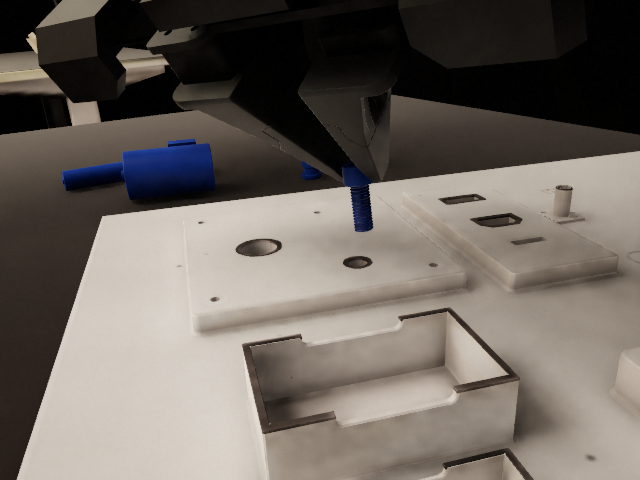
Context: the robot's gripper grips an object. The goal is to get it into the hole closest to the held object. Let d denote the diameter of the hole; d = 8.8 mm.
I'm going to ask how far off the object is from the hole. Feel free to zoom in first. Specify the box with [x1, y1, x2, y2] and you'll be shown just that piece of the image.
[280, 120, 450, 290]
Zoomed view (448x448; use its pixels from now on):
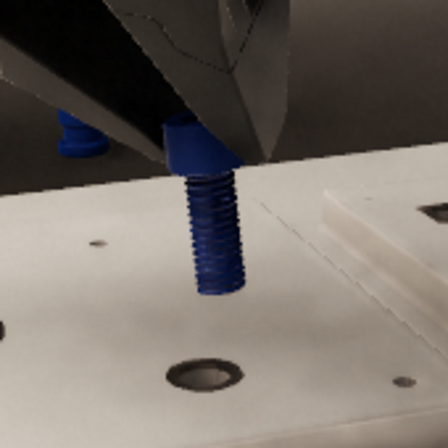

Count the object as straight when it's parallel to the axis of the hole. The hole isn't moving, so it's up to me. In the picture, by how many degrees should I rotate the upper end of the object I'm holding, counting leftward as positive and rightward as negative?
-5°

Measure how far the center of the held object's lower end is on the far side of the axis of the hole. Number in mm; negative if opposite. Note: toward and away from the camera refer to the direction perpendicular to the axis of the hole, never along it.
6.8
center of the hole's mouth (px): (204, 374)
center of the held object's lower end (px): (221, 287)
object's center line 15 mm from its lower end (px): (211, 198)
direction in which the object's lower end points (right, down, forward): [0.13, 0.94, 0.32]
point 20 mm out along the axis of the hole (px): (201, 258)
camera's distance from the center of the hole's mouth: 24.1 cm
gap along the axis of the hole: 12.5 mm
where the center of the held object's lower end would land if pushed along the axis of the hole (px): (223, 357)
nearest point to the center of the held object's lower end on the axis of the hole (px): (202, 302)
